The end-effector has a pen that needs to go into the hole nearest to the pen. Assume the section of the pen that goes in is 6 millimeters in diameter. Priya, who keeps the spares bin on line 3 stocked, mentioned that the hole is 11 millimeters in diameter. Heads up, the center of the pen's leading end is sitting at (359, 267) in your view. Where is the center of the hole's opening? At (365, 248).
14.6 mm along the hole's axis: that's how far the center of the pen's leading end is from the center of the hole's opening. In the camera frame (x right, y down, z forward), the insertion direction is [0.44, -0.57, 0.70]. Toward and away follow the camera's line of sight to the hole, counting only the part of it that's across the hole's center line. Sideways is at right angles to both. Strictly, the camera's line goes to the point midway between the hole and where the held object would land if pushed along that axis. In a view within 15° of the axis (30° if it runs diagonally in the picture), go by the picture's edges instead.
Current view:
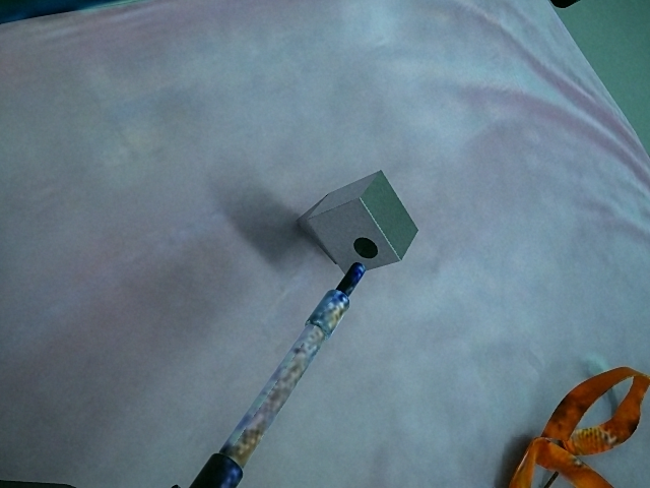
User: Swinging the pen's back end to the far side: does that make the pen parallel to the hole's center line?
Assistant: no
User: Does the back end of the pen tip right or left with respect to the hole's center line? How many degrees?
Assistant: 0°
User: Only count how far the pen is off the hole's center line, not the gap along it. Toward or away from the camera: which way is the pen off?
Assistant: Toward the camera
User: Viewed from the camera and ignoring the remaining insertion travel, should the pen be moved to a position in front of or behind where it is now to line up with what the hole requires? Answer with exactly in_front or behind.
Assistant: behind
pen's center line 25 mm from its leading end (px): (331, 308)
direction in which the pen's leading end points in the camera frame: [0.45, -0.58, 0.68]
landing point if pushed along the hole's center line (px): (373, 246)
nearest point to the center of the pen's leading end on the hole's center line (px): (351, 268)
